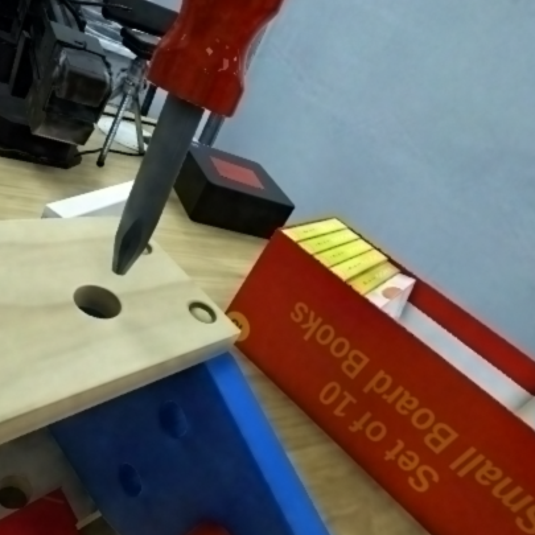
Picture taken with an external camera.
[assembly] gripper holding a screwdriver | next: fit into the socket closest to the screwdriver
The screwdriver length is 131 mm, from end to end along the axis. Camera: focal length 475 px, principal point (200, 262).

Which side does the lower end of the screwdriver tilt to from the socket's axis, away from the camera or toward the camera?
Toward
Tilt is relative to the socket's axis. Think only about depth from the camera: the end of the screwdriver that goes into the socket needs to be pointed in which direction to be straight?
Away from the camera
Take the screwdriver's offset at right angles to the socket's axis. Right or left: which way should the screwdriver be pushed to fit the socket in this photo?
It should be pushed to the left.
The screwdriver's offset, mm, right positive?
2.1 mm
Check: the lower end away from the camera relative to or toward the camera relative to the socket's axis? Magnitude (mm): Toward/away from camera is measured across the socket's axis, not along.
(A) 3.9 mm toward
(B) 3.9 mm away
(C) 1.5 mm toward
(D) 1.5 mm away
D
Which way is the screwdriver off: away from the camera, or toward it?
away
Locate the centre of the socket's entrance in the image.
(97, 301)
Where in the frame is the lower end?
(118, 272)
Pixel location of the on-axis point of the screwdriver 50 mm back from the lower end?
(183, 108)
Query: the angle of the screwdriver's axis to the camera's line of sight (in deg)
65.1°
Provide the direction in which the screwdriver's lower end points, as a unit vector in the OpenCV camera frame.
[-0.40, 0.85, 0.34]
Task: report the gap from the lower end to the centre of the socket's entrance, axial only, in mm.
11.3 mm
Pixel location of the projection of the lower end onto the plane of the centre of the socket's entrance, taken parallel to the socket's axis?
(105, 301)
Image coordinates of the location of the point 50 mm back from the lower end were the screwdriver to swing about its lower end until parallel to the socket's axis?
(187, 116)
